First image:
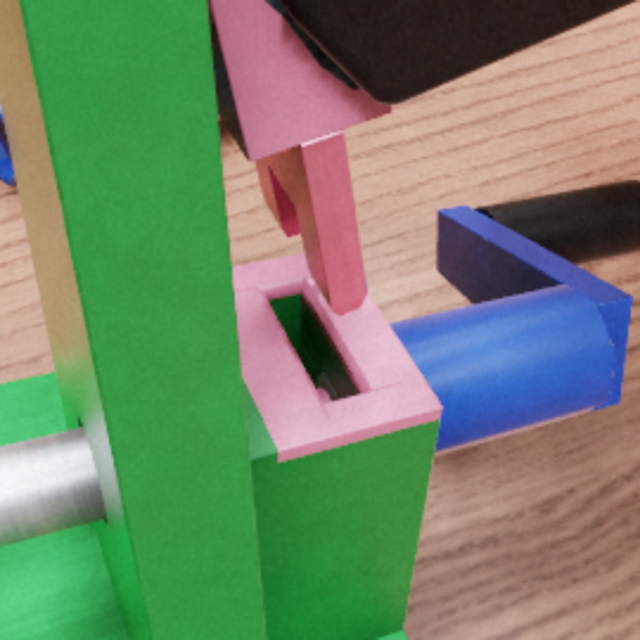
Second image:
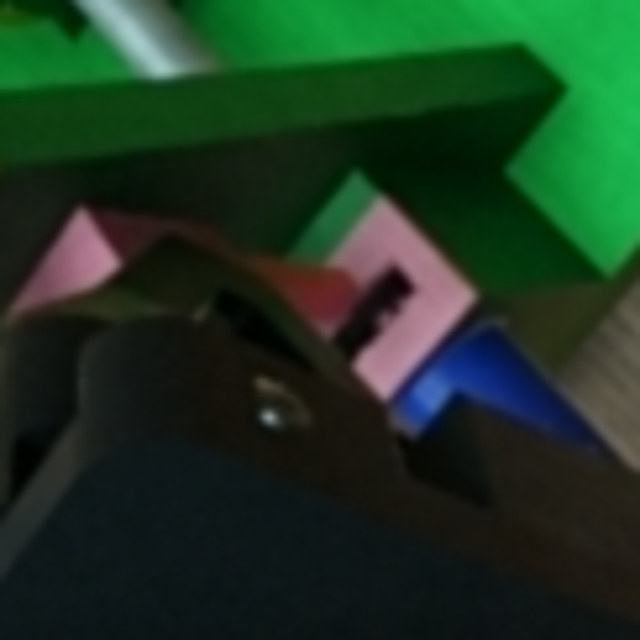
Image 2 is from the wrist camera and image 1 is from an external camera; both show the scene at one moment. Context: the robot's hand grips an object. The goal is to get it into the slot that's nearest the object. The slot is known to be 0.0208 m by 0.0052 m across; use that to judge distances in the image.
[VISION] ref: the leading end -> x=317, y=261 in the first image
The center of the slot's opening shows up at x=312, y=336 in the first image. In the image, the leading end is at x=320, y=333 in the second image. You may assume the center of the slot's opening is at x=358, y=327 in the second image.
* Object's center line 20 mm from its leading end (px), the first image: x=287, y=109
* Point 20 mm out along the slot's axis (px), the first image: x=317, y=194
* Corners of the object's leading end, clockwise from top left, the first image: x=271, y=217, x=300, y=207, x=367, y=309, x=336, y=322
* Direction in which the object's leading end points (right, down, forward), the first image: [0.06, 0.60, 0.80]
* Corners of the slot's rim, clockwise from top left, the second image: x=391, y=260, x=417, y=288, x=326, y=393, x=302, y=365
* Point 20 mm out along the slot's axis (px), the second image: x=279, y=337
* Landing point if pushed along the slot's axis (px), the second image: x=361, y=328
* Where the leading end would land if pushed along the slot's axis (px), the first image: x=314, y=334
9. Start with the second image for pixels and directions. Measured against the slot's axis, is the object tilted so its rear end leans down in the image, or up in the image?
Up
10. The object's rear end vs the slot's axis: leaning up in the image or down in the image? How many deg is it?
7.9° up
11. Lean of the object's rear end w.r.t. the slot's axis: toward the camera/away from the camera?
Away
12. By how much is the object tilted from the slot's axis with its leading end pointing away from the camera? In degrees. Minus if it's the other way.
-8.6
